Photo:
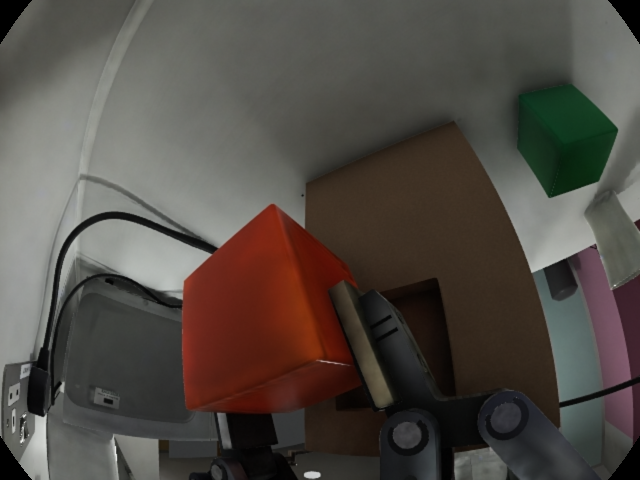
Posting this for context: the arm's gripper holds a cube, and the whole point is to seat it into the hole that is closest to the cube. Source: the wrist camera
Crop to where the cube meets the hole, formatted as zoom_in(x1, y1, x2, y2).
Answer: zoom_in(140, 90, 530, 480)
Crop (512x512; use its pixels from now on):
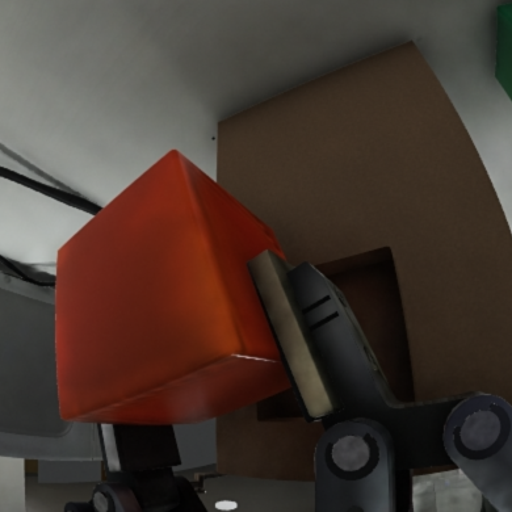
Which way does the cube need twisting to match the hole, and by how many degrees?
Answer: Clockwise, 20°
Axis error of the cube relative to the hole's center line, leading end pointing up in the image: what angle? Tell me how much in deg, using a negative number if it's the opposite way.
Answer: -1
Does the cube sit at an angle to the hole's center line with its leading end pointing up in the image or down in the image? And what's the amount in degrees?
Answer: down, 1°
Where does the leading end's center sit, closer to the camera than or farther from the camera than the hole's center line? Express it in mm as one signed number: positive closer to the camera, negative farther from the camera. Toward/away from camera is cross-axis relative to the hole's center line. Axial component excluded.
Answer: -24.1
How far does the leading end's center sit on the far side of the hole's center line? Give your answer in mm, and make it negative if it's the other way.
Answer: 24.1
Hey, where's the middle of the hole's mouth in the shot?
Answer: (325, 340)
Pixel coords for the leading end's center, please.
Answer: (235, 328)
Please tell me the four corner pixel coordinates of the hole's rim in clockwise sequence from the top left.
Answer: (252, 279), (390, 245), (415, 409), (257, 421)
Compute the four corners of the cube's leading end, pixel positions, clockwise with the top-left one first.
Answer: (166, 296), (272, 228), (336, 366), (196, 424)
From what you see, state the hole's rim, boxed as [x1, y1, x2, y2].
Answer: [252, 245, 415, 421]
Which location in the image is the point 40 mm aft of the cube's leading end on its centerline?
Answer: (140, 296)
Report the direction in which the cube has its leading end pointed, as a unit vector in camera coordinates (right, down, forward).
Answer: [0.55, 0.46, 0.70]
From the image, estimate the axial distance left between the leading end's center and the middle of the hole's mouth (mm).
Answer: 16.8 mm
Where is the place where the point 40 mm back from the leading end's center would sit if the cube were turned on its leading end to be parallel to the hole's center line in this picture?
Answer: (141, 301)
